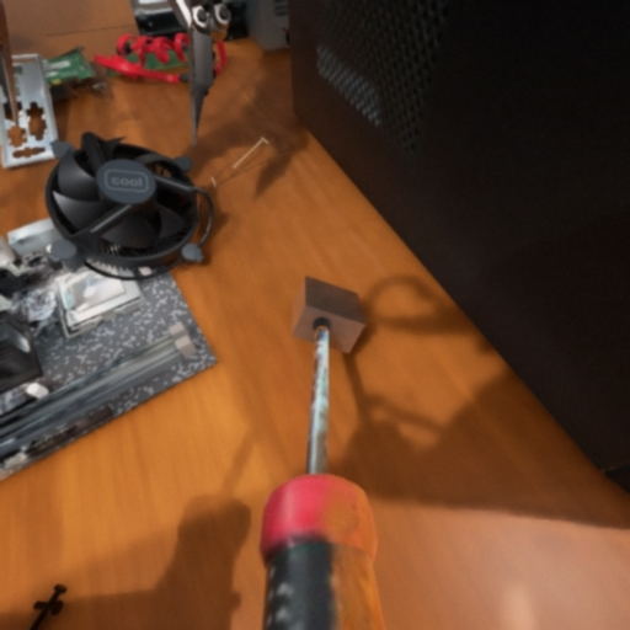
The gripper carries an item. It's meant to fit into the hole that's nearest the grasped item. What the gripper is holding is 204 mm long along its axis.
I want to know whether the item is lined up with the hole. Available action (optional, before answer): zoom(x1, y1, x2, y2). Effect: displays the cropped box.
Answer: zoom(260, 280, 390, 410)
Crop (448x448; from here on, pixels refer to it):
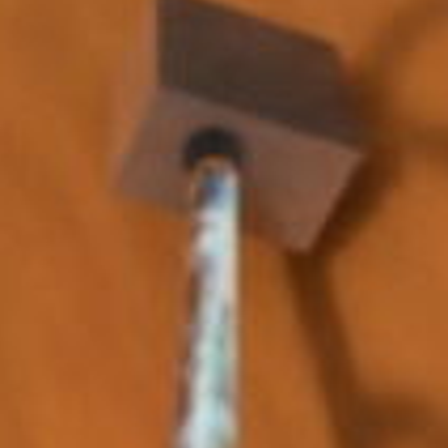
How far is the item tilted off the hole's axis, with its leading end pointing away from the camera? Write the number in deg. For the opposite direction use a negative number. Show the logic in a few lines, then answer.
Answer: Leading end at (214, 171)
50 mm back along its center line: (226, 400)
If it were straight, that would be at (234, 419)
The difference has a component of 19.1 px towards the camera
At about 6.11 px/mm, that's 19.1 / 6.11 = 3.1 mm
Its back end leans asin(3.1 / 50) = 4° that way, so its leading end points away from the camera
Answer: 4
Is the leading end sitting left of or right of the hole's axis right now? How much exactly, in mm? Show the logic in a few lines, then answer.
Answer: Leading end at (214, 171), hole at (214, 155)
Gap along the axis ≈ 3.6 mm
Pushed straight in, it lands at (213, 157)
Its miss has a component of 1.2 px left
Scale that way ≈ 6.44 px/mm
Offset = 1.2 / 6.44 = 0.2 mm
Answer: left, 0.2 mm
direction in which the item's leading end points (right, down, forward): [-0.01, -0.49, 0.87]
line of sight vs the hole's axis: 35°
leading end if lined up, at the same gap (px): (215, 169)
